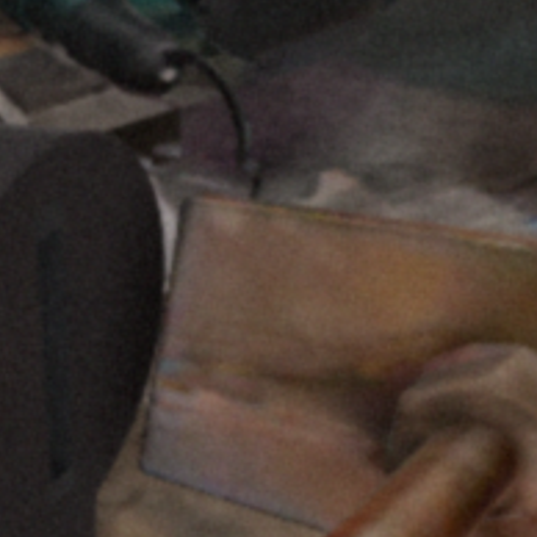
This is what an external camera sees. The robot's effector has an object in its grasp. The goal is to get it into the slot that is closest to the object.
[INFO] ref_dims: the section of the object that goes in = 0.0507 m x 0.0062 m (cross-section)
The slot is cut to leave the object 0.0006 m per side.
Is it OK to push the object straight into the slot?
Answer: Not yet. Roll the object 13° counterclockwise, as seen from its back end. Shift the object 8.4 mm toward the bottom of the picture and 1.9 mm to the near side. Then guide it straight in.

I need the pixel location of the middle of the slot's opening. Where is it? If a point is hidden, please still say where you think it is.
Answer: (56, 361)

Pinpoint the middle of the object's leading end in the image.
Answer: (164, 337)

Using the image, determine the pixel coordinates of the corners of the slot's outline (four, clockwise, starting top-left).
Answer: (37, 242), (61, 224), (72, 465), (51, 485)

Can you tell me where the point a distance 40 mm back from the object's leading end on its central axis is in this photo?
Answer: (429, 400)

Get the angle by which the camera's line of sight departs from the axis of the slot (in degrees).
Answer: 63°

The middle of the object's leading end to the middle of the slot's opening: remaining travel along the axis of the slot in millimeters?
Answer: 17.1 mm

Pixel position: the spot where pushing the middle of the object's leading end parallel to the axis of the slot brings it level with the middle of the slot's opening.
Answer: (73, 318)

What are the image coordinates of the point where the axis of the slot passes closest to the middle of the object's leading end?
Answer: (146, 383)

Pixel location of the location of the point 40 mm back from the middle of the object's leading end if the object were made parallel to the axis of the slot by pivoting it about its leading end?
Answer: (430, 393)
